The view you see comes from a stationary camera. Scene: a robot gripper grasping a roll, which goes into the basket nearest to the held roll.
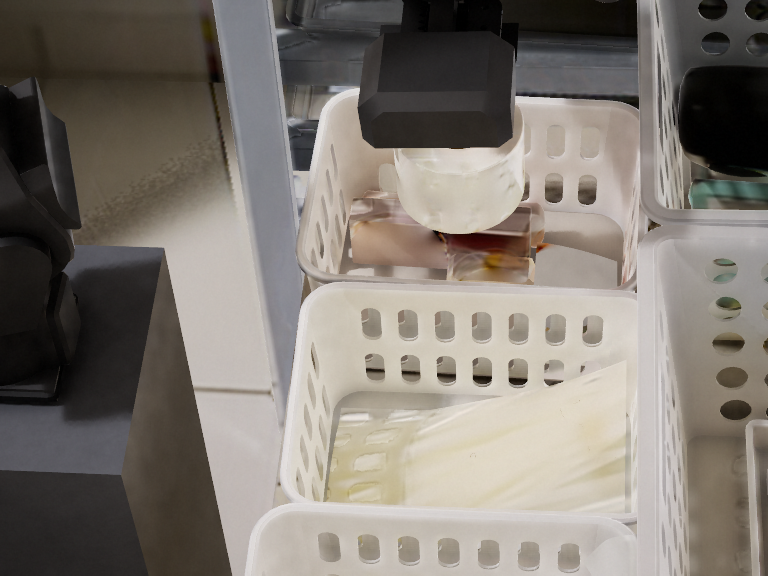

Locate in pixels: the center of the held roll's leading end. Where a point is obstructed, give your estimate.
(460, 184)
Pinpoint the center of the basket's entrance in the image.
(476, 186)
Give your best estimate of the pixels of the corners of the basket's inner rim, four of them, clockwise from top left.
(332, 90), (644, 107), (635, 292), (298, 271)
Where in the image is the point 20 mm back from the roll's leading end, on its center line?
(459, 156)
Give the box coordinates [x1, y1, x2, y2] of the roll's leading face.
[397, 137, 524, 233]
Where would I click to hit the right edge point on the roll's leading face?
(524, 182)
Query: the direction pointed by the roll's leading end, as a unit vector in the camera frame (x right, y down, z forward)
[0.06, 0.61, 0.79]
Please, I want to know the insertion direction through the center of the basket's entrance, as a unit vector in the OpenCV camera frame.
[0.04, 0.62, 0.78]
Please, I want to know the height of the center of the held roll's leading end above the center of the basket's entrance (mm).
4 mm
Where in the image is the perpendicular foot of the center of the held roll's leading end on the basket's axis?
(476, 181)
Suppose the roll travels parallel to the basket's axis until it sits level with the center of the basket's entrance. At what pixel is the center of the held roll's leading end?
(460, 190)
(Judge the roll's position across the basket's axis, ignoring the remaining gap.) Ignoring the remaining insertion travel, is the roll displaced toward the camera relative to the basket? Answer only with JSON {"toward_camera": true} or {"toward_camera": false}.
{"toward_camera": true}
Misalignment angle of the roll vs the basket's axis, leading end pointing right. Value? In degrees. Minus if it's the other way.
+1
